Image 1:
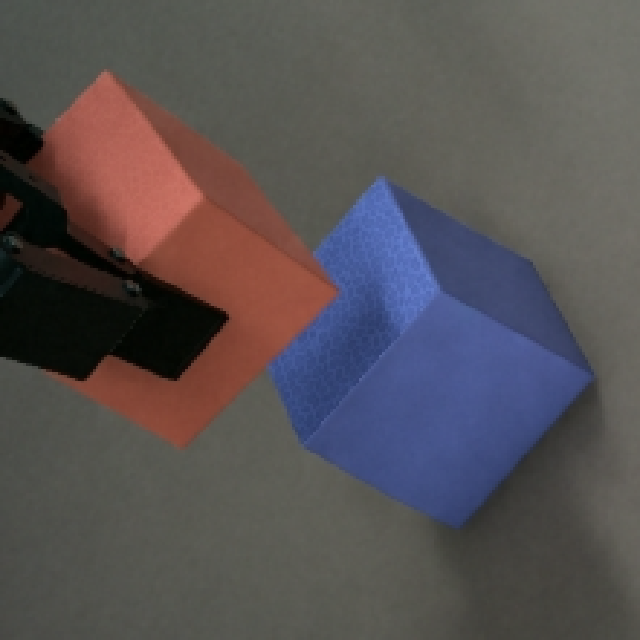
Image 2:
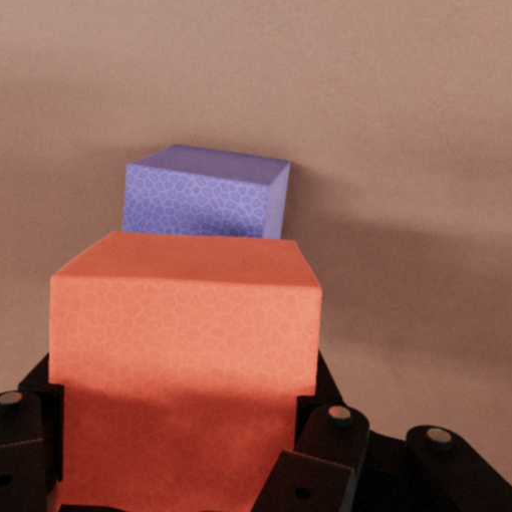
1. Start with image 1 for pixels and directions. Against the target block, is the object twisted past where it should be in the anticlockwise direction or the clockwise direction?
anticlockwise
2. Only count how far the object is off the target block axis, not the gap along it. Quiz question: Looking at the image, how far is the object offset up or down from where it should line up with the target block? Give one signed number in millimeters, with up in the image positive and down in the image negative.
-17 mm
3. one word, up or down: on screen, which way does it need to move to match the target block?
up
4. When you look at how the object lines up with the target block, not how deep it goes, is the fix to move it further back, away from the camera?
Yes
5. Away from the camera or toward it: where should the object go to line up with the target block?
Away from it
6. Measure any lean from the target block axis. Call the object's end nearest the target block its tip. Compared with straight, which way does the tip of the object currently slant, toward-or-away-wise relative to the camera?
Away from the camera
